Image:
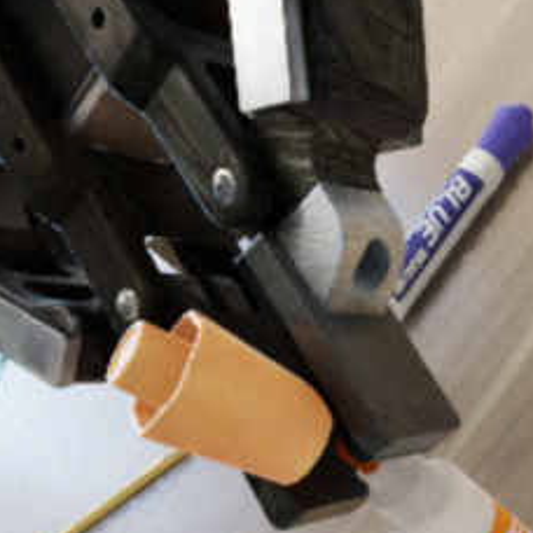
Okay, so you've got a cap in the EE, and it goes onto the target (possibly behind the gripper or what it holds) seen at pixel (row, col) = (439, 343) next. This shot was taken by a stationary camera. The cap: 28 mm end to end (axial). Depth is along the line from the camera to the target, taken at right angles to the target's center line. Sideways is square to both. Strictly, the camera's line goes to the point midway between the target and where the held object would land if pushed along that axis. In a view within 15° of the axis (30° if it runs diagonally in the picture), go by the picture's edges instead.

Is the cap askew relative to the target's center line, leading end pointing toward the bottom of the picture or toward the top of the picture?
up
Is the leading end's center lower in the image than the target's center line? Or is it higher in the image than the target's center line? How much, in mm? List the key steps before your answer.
Leading end at (304, 439), target at (343, 439)
Gap along the axis ≈ 6.4 mm
Pushed straight on, it lands at (333, 460)
Its miss has a component of 23.7 px toward the bottom of the picture
Scale that way ≈ 6.17 px/mm
Offset = 23.7 / 6.17 = 3.8 mm
Answer: 3.8 mm lower
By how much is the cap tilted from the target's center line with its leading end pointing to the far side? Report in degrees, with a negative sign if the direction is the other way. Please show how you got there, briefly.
If it were straight, the cap would be seen about 59° from end-on
It's seen about 66° from end-on
Its tail end leans 66 - 59 = 7° to the far side, so its leading end points to the near side
Answer: -7
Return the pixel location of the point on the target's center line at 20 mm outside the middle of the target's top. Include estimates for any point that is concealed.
(250, 365)
